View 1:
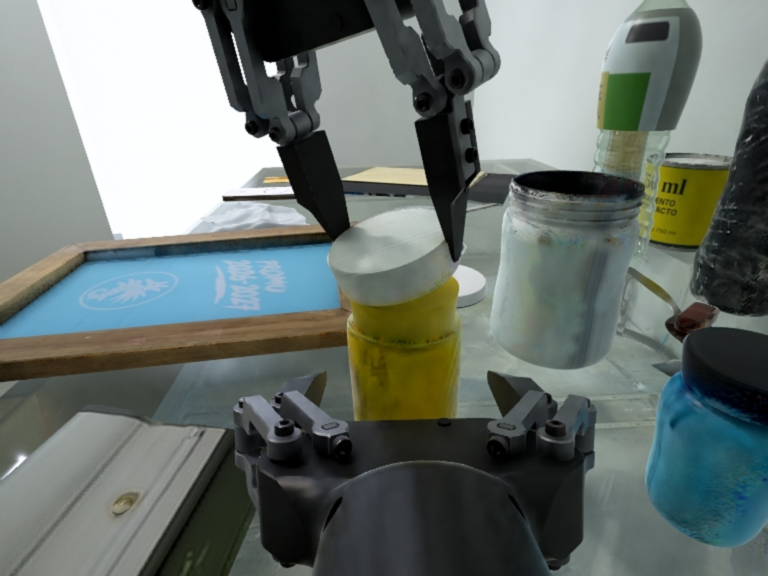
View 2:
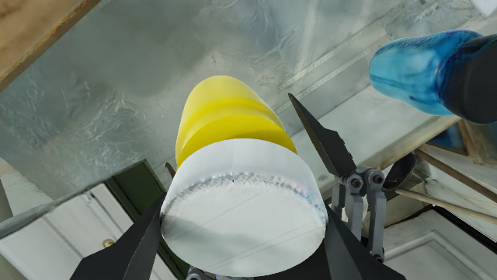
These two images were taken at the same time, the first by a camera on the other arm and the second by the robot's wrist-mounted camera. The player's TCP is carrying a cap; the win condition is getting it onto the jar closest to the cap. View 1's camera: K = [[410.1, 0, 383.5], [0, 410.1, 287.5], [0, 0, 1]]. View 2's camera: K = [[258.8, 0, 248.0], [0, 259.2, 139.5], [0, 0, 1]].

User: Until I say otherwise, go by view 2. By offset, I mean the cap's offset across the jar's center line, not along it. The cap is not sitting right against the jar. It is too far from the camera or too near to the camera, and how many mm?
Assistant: Too far from the camera, by 4.3 mm.
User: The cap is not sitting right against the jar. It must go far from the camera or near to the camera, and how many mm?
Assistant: Near to the camera, by 4.3 mm.
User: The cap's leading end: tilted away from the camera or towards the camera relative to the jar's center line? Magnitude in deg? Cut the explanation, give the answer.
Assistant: 12.1° towards
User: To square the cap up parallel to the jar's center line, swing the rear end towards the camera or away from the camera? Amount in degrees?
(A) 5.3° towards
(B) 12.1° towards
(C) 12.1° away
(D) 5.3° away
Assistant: B
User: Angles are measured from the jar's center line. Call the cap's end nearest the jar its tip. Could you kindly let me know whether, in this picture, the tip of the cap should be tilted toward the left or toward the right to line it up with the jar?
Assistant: The tip should be tilted toward the left.
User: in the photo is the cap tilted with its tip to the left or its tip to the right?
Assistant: right
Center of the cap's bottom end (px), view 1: [399, 267]
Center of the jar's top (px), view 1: [403, 285]
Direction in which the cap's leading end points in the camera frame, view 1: [0.29, 0.79, 0.54]
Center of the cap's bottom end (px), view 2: [244, 197]
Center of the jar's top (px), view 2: [240, 174]
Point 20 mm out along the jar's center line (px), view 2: [247, 200]
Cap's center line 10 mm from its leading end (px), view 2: [244, 217]
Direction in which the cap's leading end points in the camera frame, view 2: [0.00, -0.57, 0.82]
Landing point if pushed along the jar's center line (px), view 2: [240, 183]
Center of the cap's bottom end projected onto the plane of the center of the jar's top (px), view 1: [399, 288]
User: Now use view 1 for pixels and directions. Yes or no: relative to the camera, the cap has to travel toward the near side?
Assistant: No
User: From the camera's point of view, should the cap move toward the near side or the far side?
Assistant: Toward the far side.
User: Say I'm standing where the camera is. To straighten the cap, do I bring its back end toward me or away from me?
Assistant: Away
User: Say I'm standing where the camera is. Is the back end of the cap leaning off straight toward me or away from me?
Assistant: Toward
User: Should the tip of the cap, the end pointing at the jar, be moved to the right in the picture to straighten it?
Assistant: No
